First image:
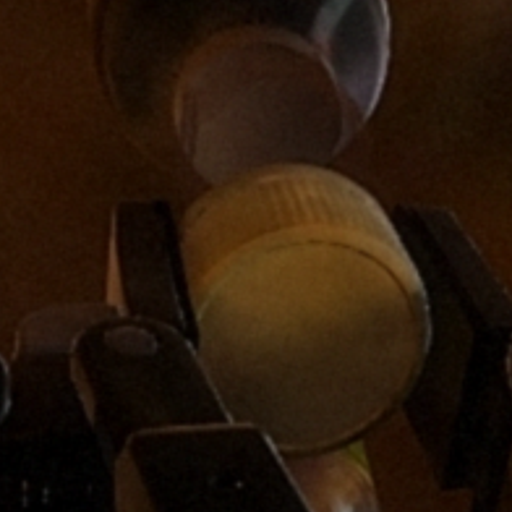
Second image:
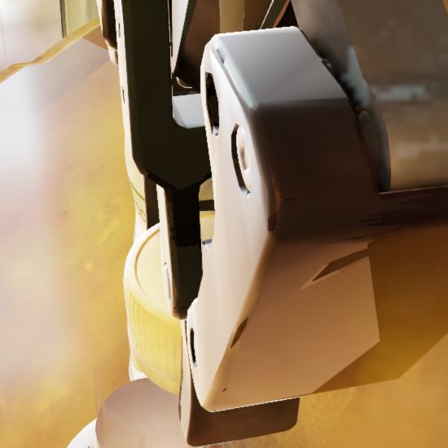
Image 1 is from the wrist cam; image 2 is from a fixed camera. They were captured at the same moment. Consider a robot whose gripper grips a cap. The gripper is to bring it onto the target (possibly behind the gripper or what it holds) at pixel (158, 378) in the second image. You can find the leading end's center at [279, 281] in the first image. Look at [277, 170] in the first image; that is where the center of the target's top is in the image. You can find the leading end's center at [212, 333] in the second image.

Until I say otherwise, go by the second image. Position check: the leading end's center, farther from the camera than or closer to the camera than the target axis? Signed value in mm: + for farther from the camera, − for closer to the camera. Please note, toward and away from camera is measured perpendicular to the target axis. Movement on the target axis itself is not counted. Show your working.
The second image: leading end at [212, 333], target at [158, 378]
The first image: leading end at [279, 281], target at [277, 170]
Let g be the gap along the axis, d the offset away from the second image's camera, and s the offset to the right in the second image
s ≈ 10.6 mm
In the second image it looks 9.1 mm out along the axis: 0.58 g + 0.81 d - 0.04 s = 9.1
In the first image it looks -3.4 mm across the axis (right is positive): 0.83 d - 0.55 s = -3.4
Solving: g = 12.3 mm, d = 2.9 mm
So: +2.9

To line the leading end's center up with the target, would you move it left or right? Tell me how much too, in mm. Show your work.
Leading end at [212, 333], target at [158, 378]
Gap along the axis ≈ 12.3 mm
Pushed straight on, it lands at [209, 369]
Its miss has a component of 50.3 px right
Scale that way ≈ 4.74 px/mm
Offset = 50.3 / 4.74 = 10.6 mm
So: left, 10.6 mm

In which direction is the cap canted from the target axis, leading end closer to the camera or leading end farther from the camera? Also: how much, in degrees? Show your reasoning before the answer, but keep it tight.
Leading end at [212, 333]
10 mm back along its center line: [212, 300]
If it were straight, that would be at [215, 301]
The difference has a component of 1.1 px farther from the camera
At about 3.92 px/mm, that's 1.1 / 3.92 = 0.3 mm
Its back end leans asin(0.3 / 10) = 2° that way, so its leading end points closer to the camera
So: closer, 2°

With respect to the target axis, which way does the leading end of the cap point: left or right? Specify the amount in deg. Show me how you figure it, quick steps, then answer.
Leading end at [212, 333]
10 mm back along its center line: [212, 300]
If it were straight, that would be at [215, 301]
The difference has a component of 3.3 px left
At about 5.14 px/mm, that's 3.3 / 5.14 = 0.6 mm
Its back end leans asin(0.6 / 10) = 3° that way, so its leading end points right
So: right, 3°
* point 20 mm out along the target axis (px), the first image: [293, 232]
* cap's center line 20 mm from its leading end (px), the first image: [304, 351]
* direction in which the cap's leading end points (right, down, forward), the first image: [0.00, -0.27, 0.96]
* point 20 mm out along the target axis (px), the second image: [159, 317]
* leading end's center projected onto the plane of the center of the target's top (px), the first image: [271, 241]

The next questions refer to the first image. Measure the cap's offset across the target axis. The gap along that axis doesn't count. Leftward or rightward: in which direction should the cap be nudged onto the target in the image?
Rightward

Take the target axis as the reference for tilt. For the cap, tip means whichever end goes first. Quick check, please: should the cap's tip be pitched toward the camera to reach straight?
Yes

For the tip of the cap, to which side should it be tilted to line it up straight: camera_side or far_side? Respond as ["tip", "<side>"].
["tip", "camera_side"]

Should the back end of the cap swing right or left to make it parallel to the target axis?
left

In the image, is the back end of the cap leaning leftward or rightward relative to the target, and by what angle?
Rightward, 3°
